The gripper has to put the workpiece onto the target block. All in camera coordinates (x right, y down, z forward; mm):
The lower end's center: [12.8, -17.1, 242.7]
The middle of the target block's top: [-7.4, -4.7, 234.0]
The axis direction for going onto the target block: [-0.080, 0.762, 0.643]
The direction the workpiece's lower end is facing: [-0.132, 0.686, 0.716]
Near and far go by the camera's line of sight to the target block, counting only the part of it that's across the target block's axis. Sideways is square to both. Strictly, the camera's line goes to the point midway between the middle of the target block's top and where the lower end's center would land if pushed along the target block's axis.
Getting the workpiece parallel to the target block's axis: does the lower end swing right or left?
right

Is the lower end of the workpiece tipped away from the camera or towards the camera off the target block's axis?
away

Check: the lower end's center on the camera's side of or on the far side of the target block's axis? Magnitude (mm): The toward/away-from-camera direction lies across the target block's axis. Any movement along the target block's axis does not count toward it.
far side, 16 mm

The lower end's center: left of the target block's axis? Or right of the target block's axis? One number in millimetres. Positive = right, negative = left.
19
